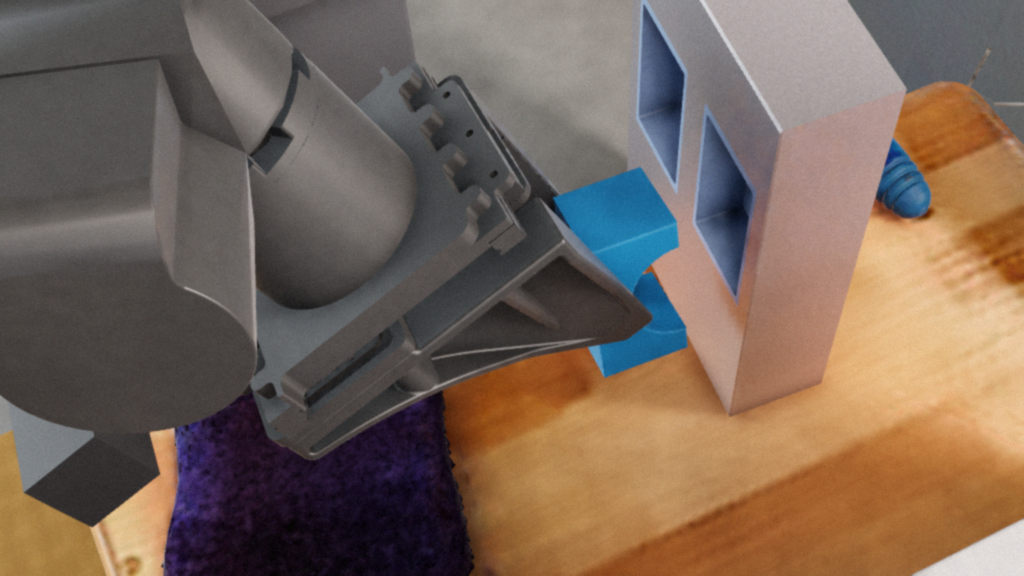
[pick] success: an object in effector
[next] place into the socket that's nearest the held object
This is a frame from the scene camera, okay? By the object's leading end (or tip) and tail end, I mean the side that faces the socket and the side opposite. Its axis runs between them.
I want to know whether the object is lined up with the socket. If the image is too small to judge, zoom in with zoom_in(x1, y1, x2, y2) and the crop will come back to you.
zoom_in(520, 30, 880, 390)
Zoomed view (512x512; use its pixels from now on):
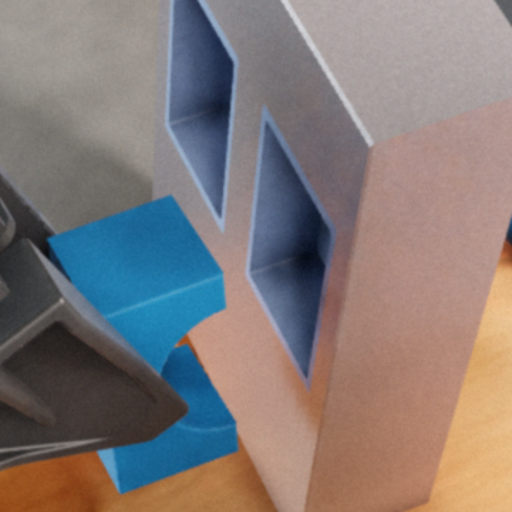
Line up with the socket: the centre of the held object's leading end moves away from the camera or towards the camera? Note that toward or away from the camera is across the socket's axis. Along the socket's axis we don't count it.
Towards
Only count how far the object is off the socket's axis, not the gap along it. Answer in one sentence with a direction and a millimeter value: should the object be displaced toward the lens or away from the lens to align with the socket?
It should be displaced 5.3 mm toward the lens.
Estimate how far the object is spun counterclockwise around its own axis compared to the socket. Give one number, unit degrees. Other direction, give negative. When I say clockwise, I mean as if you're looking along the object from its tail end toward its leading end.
14
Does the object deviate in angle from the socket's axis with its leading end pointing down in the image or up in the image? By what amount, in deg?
Up, 1°
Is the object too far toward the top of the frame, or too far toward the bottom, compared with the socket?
Too far toward the bottom
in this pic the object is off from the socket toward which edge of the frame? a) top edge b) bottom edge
b
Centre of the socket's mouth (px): (287, 254)
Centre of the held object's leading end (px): (205, 325)
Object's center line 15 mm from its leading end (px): (146, 346)
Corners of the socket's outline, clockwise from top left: (265, 118), (331, 232), (307, 380), (249, 273)
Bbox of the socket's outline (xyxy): [249, 118, 331, 380]
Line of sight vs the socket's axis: 73°
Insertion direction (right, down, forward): [0.93, -0.33, 0.14]
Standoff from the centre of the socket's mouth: 22.4 mm
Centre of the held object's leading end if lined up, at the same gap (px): (198, 285)
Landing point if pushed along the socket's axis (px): (294, 294)
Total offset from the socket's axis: 10.7 mm
